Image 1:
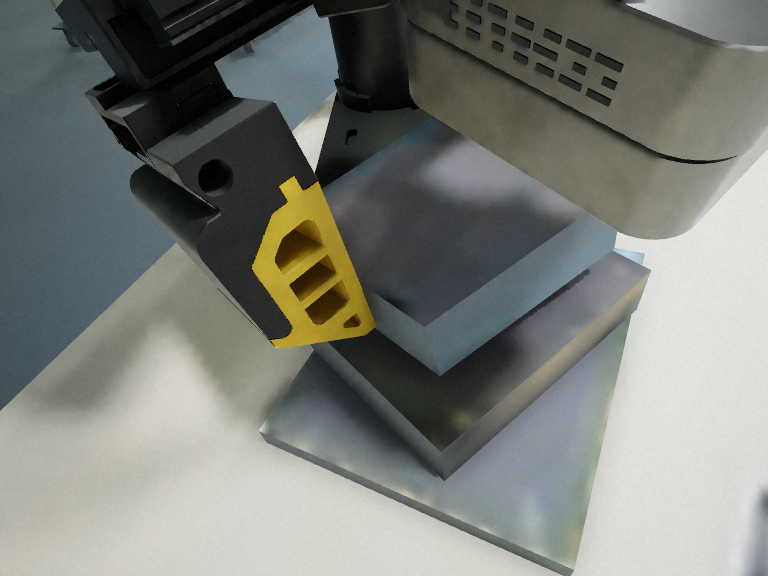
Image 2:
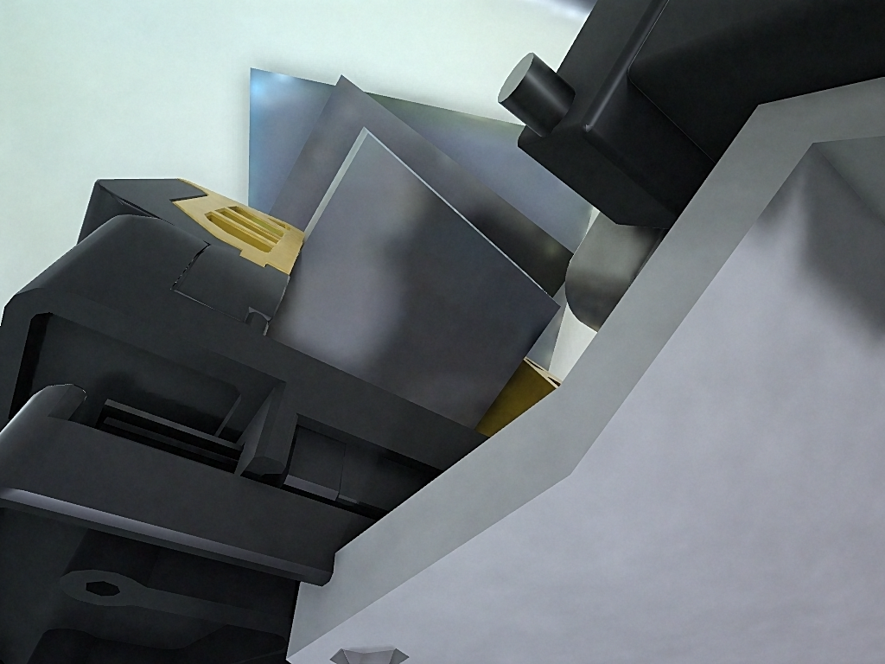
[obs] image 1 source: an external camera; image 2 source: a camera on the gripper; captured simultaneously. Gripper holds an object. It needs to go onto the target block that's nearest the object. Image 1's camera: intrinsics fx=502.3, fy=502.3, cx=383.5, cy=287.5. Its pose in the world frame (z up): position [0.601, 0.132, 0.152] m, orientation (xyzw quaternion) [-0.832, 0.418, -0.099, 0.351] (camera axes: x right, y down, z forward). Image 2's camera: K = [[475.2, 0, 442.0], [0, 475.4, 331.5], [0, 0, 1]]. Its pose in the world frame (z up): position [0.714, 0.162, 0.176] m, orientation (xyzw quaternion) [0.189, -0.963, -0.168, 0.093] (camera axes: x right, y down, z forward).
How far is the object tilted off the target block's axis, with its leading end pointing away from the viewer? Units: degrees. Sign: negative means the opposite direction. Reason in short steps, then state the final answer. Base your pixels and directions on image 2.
If it were straight, the object would be seen about 18° from end-on
It's seen about 24° from end-on
Its rear end leans 24 - 18 = 6° away from the viewer, so its leading end points toward the viewer
=> -6
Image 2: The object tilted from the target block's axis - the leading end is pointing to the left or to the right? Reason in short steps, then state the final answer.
Leading end at (399, 305)
20 mm back along its center line: (406, 334)
If it were straight, that would be at (401, 328)
The difference has a component of 4.2 px to the right
At about 3.72 px/mm, that's 4.2 / 3.72 = 1.1 mm
Its rear end leans asin(1.1 / 20) = 3° that way, so its leading end points to the left
=> Left
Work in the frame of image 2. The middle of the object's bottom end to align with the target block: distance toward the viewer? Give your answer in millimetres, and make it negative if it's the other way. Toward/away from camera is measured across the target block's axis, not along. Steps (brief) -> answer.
Image 2: leading end at (399, 305), target block at (413, 268)
Image 1: leading end at (443, 260), target block at (470, 292)
Let g be the gap along the axis, d the offset away from image 2's camera, and s the offset to the right in image 2
s ≈ -6.3 mm
In image 2 it looks 9.8 mm out along the axis: 0.24 g + 0.97 d + 0.08 s = 9.8
In image 1 it looks 10.3 mm out along the axis: 0.66 g + 0.03 d - 0.75 s = 10.3
Solving: g = 8.1 mm, d = 8.6 mm
=> +8.6
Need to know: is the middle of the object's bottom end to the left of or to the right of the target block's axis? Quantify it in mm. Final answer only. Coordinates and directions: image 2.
Left, 6.3 mm
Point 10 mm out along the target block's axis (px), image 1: (470, 270)
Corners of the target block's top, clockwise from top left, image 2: (341, 74), (588, 255), (467, 414), (226, 282)
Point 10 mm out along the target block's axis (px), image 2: (415, 276)
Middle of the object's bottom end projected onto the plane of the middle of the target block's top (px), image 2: (398, 298)
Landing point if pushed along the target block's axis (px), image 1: (444, 277)
